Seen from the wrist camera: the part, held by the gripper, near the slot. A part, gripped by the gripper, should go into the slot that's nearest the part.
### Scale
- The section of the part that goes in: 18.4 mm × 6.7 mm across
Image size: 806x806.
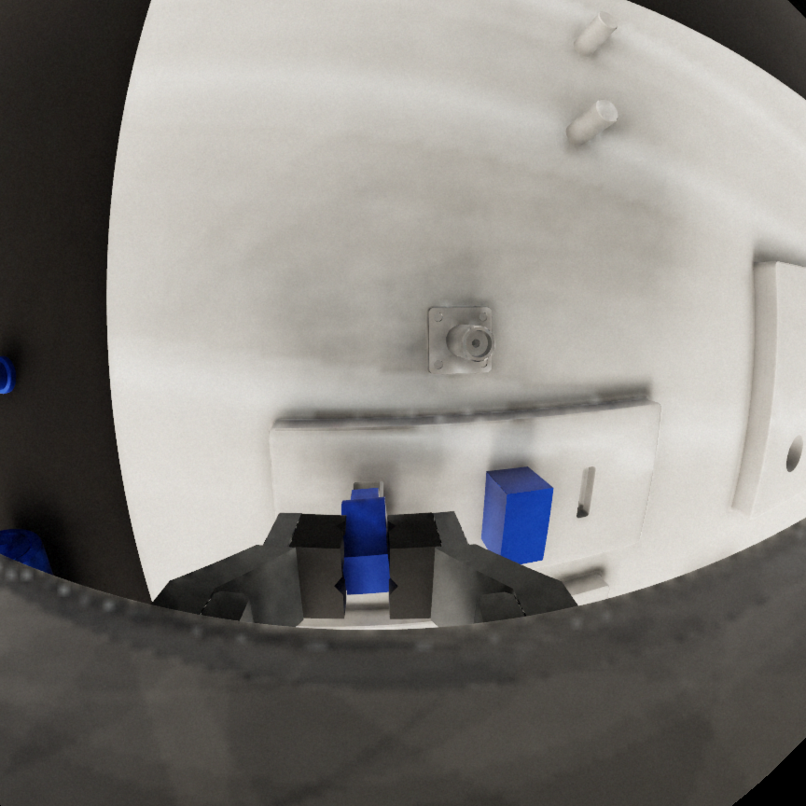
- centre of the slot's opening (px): [368, 515]
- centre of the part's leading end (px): [369, 520]
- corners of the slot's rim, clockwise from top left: [353, 482], [383, 481], [383, 545], [355, 546]
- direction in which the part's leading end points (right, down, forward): [0.02, -0.03, 1.00]
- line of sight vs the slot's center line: 28°
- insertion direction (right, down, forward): [-0.04, -0.04, 1.00]
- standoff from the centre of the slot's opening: 3 mm
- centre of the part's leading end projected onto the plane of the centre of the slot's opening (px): [368, 515]
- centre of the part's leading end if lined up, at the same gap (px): [369, 520]

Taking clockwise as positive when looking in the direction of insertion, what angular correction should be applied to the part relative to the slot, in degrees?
5°

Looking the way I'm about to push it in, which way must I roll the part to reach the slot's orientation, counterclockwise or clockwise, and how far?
Clockwise, 5°.

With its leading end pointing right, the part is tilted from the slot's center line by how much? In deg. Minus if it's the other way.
4

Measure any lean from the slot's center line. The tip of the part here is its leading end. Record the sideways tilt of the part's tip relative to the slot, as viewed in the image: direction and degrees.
Right, 4°

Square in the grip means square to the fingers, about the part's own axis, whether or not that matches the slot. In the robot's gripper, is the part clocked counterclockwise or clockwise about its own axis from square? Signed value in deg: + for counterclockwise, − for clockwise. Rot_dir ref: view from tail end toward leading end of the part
5

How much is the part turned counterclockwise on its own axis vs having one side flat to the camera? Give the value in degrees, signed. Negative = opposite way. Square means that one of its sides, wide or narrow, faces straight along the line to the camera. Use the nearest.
8
